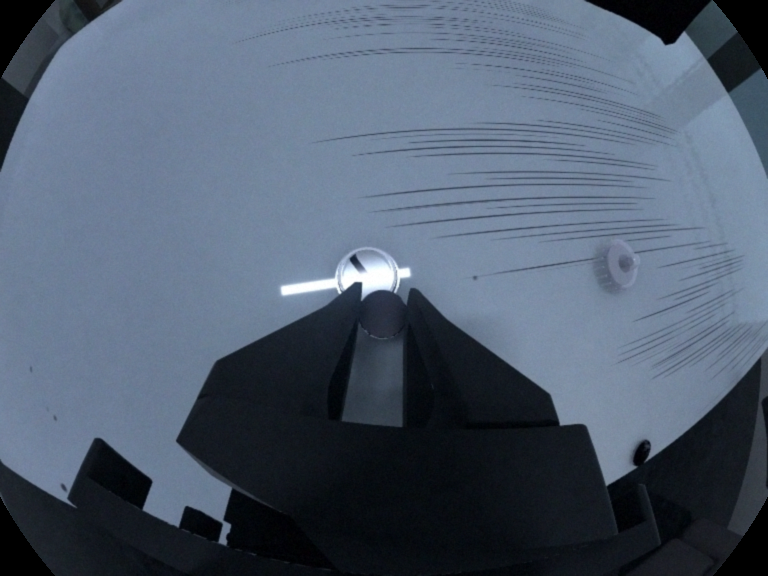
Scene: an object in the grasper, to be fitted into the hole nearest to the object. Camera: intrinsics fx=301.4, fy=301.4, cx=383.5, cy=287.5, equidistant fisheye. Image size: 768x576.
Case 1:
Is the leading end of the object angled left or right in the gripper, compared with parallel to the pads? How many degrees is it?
Hard to tell from this view: probably between 5° left and 26° right. A closer look or another angle would help.
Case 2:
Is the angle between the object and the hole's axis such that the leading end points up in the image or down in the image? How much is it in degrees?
Hard to tell from this view: somewhere between 4° down and 35° down. I'd look again from closer, or from another side.
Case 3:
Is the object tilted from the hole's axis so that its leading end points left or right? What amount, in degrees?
Hard to tell from this view: somewhere between 20° left and 11° right. I'd look again from closer, or from another side.
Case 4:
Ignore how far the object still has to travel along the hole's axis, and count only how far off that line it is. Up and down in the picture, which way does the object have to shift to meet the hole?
Up
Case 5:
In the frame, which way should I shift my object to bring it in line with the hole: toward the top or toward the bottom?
top
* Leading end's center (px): (382, 314)
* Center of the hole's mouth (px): (367, 275)
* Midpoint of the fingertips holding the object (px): (384, 298)
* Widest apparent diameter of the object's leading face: 49 px
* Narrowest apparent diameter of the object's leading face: 47 px
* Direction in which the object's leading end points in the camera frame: [-0.06, 0.29, 0.96]
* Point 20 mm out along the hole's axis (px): (366, 266)
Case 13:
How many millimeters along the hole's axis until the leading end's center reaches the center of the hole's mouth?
Unclear from nearly end-on: roughly 0 to 11 mm. A side view would settle it.
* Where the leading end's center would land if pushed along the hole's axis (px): (382, 315)
